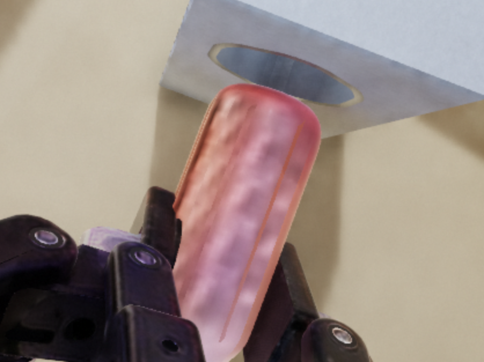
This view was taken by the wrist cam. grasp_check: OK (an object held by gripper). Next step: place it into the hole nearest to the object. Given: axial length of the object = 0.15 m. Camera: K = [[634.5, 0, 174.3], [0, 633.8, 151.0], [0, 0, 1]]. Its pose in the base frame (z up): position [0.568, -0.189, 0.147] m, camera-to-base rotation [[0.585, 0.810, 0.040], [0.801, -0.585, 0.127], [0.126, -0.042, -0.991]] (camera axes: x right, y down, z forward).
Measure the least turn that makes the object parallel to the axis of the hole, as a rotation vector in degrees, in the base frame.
[-1, -1, 1]

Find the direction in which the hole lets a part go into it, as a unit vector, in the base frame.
[-0.56, 0.83, 0.00]

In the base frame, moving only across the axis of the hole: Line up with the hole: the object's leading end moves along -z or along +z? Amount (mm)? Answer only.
3.9 mm +z

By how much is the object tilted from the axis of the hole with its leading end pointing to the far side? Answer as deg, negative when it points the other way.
-1

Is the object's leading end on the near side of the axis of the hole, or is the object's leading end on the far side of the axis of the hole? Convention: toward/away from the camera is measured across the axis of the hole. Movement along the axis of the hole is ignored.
Far side

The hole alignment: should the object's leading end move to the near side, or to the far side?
Near side
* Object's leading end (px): [275, 93]
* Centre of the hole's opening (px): [283, 77]
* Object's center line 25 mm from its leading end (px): [239, 188]
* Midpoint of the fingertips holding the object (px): [209, 244]
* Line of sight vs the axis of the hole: 76°
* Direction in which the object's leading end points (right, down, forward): [0.36, -0.93, 0.07]
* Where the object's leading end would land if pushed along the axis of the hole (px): [280, 80]
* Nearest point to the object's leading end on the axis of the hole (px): [278, 90]
